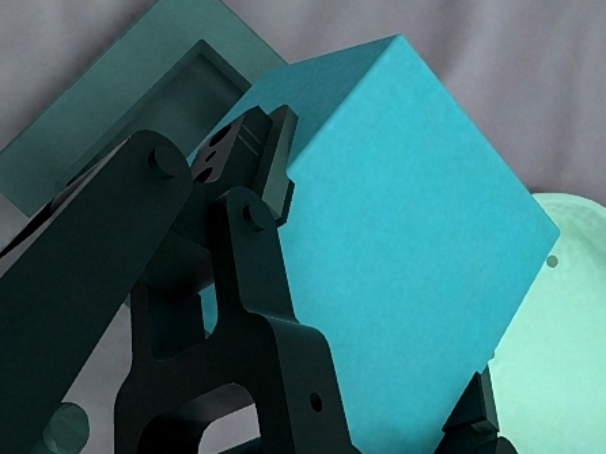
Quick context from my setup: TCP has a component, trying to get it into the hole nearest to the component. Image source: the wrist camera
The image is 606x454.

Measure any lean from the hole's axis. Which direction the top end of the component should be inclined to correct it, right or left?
It should be inclined to the left.

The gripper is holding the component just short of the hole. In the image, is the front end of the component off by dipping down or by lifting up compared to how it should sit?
up

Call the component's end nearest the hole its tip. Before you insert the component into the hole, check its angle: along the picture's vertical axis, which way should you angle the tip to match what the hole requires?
Down

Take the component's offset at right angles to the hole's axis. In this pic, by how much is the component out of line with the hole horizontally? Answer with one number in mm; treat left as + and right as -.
-20.0 mm

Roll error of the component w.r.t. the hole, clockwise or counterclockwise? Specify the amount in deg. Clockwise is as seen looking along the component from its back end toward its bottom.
Counterclockwise, 2°

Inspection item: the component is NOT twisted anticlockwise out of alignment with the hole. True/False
False

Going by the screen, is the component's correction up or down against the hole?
The correction is up on the screen.

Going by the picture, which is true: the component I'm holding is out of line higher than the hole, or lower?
lower

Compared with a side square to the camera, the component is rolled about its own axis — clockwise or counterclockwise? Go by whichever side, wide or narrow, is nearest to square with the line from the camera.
Clockwise
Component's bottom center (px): [269, 227]
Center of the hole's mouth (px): [203, 177]
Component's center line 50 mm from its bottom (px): [358, 251]
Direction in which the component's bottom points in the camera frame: [-0.45, 0.00, 0.89]

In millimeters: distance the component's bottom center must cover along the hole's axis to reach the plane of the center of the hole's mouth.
Unclear from nearly end-on: about 12 to 34 mm. A side view would settle it.
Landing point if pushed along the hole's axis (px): [260, 224]
